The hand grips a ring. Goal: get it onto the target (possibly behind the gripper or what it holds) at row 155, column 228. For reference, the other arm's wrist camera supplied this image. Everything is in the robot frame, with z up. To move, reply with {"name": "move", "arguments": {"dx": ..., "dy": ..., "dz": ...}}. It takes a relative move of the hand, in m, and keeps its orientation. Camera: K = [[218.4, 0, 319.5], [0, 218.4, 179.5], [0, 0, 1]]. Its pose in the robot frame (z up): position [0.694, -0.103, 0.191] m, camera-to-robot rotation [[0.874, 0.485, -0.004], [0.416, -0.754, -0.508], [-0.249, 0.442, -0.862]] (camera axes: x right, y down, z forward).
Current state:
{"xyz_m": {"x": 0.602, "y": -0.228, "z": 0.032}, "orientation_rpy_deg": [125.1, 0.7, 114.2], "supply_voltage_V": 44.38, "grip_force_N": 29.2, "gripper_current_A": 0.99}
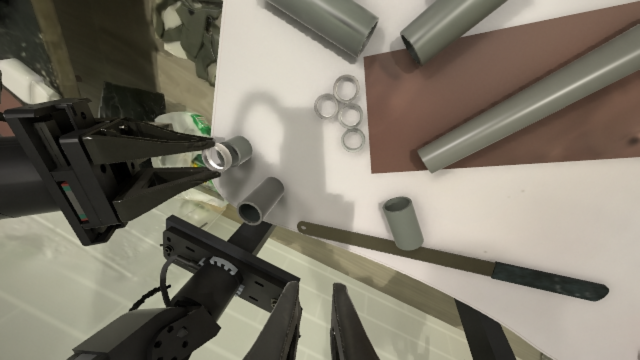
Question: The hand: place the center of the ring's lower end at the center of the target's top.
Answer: {"name": "move", "arguments": {"dx": 0.005, "dy": 0.002, "dz": -0.006}}
